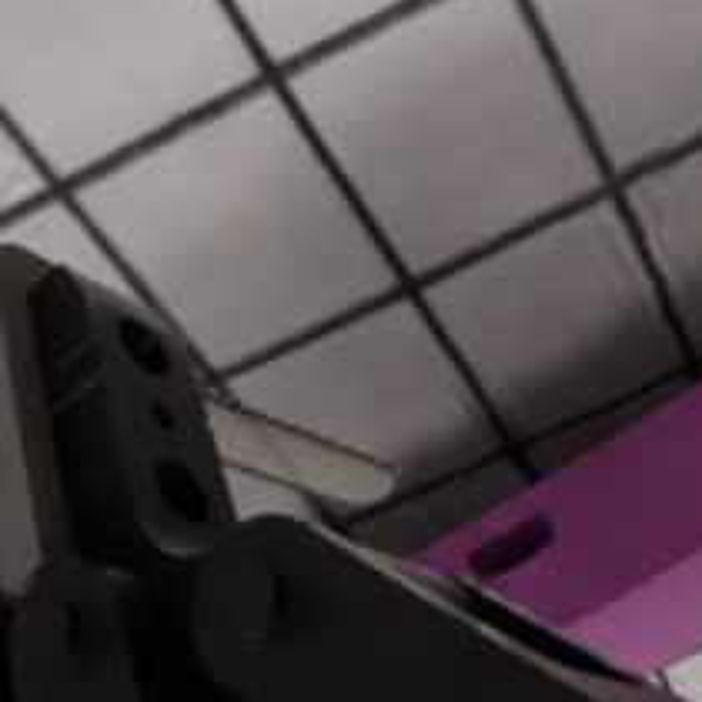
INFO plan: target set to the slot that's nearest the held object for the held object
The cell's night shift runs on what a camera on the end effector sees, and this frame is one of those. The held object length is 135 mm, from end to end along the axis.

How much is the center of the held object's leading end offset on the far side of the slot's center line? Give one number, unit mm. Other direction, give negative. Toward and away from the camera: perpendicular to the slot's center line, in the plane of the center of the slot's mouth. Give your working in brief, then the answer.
Leading end at (385, 493), slot at (511, 548)
Gap along the axis ≈ 22.9 mm
Pushed straight in, it lands at (455, 528)
Its miss has a component of 58.5 px to the far side
Scale that way ≈ 5.67 px/mm
Offset = 58.5 / 5.67 = 10.3 mm
Final answer: 10.3

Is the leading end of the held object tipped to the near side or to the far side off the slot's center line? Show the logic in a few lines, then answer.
Leading end at (385, 493)
30 mm back along its center line: (250, 442)
If it were straight, that would be at (268, 432)
The difference has a component of 12.7 px to the far side
At about 6.28 px/mm, that's 12.7 / 6.28 = 2.0 mm
Its back end leans asin(2.0 / 30) = 4° that way, so its leading end points to the near side
Final answer: Near side

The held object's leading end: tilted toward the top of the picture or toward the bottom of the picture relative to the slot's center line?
Up

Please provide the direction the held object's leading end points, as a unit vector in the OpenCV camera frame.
[0.60, 0.41, 0.69]

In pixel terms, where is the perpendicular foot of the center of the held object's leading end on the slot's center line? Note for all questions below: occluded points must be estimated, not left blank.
(445, 514)
